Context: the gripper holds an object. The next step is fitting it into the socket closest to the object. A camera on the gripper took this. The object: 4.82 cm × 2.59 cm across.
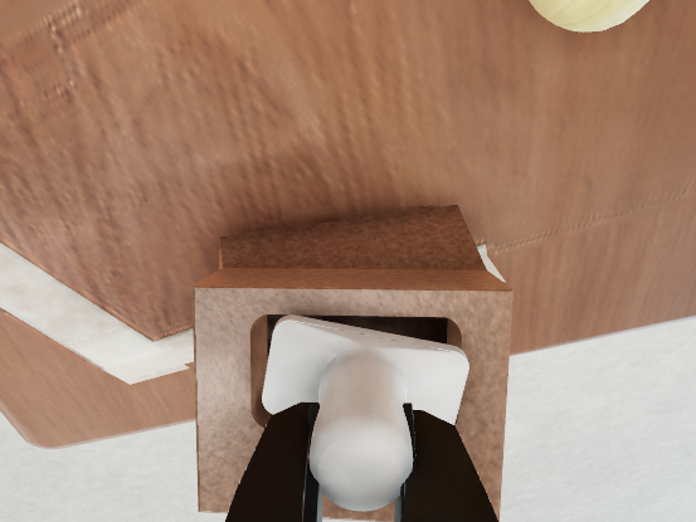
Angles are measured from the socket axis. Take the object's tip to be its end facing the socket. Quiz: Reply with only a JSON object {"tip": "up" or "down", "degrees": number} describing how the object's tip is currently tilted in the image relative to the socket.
{"tip": "up", "degrees": 5}
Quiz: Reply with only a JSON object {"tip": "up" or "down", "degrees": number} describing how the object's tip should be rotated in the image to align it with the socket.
{"tip": "down", "degrees": 5}
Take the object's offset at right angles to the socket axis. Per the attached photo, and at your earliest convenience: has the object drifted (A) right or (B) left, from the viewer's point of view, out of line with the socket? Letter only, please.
A
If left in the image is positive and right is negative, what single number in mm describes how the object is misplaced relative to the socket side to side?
-2.5 mm
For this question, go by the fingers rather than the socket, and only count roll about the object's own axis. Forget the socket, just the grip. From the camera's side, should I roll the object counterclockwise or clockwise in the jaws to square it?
counterclockwise
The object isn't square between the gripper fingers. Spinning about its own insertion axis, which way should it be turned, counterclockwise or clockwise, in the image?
counterclockwise
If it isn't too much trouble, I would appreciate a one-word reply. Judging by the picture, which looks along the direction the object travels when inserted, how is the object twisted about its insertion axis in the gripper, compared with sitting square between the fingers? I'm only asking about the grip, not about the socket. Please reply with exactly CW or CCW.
CW
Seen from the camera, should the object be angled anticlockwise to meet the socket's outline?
Yes
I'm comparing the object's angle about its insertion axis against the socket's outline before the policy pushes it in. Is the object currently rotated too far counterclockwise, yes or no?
No.
